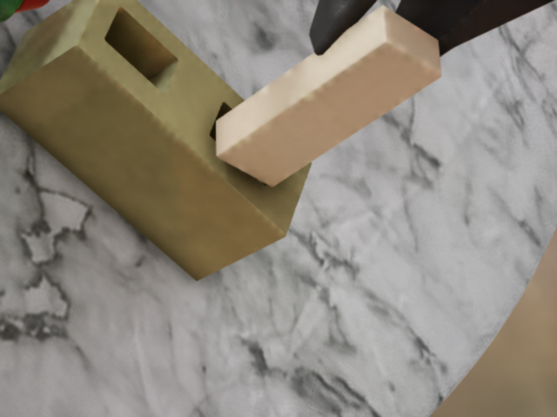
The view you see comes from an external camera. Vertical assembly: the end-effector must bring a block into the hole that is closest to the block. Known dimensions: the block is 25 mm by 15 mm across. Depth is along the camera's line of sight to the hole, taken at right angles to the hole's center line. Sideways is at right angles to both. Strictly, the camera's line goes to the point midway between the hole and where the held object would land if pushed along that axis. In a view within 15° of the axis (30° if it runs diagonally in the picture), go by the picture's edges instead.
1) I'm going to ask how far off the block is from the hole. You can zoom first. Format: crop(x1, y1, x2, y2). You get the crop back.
crop(130, 0, 440, 310)
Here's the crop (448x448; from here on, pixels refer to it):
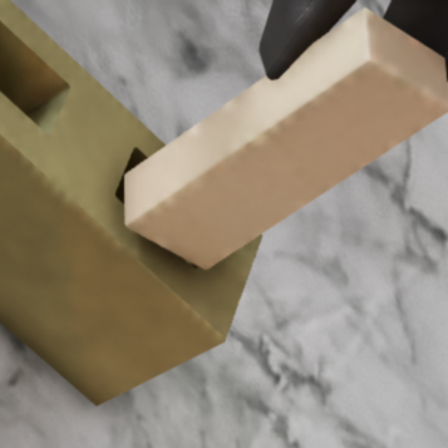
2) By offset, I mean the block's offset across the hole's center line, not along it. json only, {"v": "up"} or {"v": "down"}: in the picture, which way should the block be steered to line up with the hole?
{"v": "up"}
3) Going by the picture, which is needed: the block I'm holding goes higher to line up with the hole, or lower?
higher
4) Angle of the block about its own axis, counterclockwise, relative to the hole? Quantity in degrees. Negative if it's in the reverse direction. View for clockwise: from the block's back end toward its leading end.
17
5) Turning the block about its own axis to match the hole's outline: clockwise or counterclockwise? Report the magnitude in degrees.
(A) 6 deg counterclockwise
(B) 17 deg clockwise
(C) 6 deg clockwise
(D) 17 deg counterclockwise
B
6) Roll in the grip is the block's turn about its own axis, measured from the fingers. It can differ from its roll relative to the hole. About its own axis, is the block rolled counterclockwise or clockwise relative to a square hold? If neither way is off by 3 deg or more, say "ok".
counterclockwise
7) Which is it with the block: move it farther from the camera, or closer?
Move it farther from the camera, 6.1 mm.
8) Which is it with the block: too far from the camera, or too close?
Too close to the camera, 6.1 mm.
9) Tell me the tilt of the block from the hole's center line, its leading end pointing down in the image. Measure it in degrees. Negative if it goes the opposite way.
4
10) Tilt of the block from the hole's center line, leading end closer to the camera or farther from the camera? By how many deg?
closer, 5 deg
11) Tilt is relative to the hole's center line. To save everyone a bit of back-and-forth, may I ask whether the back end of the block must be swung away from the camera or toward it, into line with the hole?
Toward
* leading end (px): (164, 223)
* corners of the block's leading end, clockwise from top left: (122, 173), (204, 219), (206, 272), (123, 227)
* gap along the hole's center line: 2.5 mm
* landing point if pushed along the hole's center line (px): (156, 227)
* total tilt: 6 deg
